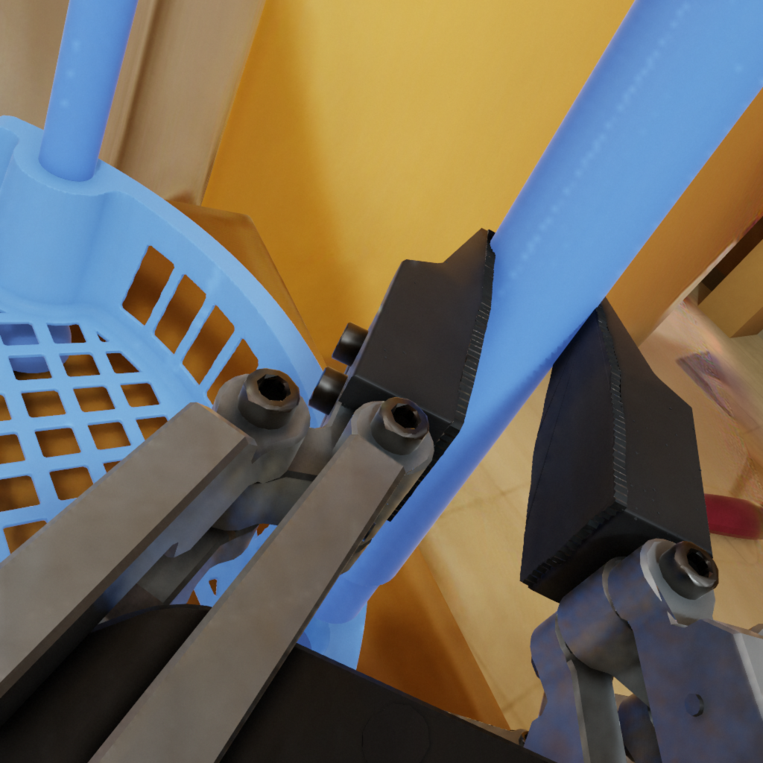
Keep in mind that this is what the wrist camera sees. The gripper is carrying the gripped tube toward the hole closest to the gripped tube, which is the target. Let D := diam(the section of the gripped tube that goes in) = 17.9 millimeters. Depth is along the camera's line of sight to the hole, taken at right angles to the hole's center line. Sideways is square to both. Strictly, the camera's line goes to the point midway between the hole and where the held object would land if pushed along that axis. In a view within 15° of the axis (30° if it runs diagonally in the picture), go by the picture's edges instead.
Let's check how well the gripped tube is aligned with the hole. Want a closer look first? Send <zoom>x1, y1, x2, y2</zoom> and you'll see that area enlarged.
<zoom>200, 520, 390, 710</zoom>
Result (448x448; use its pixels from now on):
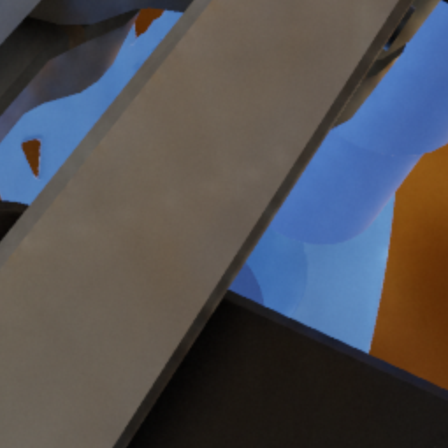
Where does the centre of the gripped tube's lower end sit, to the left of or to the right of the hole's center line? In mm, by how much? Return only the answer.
0.3 mm right
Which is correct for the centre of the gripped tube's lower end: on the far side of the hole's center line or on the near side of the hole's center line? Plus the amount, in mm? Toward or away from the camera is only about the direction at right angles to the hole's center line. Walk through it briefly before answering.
Leading end at (303, 172), hole at (231, 255)
Gap along the axis ≈ 18.5 mm
Pushed straight in, it lands at (236, 254)
Its miss has a component of 3.5 px to the far side
Scale that way ≈ 7.6 px/mm
Offset = 3.5 / 7.6 = 0.5 mm
Answer: 0.5 mm to the far side
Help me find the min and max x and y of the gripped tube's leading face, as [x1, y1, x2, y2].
[224, 100, 380, 250]
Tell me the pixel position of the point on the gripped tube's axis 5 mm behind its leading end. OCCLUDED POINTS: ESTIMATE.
(321, 146)
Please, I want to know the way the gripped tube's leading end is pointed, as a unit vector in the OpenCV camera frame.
[-0.41, 0.72, 0.56]
